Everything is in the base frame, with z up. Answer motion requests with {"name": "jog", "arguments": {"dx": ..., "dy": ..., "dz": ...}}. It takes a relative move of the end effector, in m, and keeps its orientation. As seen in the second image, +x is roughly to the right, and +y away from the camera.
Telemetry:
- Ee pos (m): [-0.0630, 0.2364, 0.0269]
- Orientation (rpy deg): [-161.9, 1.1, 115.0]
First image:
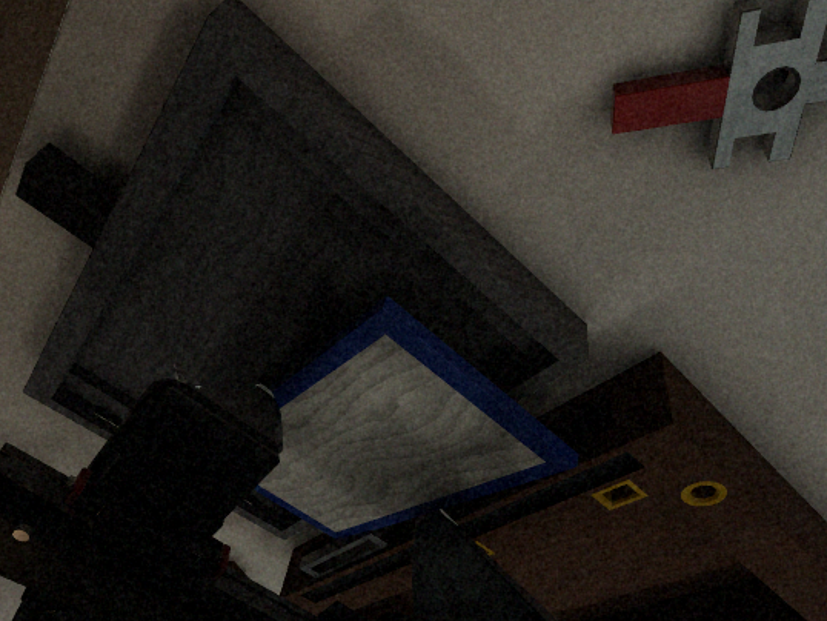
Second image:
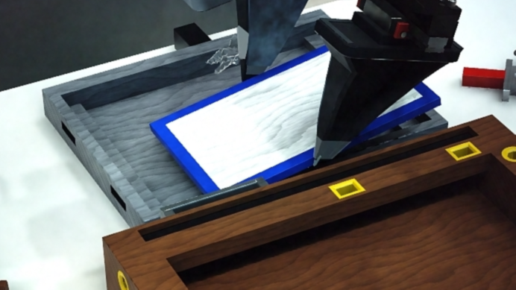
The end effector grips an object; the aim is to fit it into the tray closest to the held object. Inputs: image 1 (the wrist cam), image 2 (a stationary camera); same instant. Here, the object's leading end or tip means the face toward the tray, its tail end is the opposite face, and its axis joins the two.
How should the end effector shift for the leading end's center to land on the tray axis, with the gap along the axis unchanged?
{"name": "jog", "arguments": {"dx": -0.0237, "dy": 0.0266, "dz": 0.0000}}
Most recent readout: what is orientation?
[-161.9, 1.1, 115.0]
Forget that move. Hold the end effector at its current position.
{"name": "jog", "arguments": {"dx": 0.0000, "dy": 0.0000, "dz": 0.0000}}
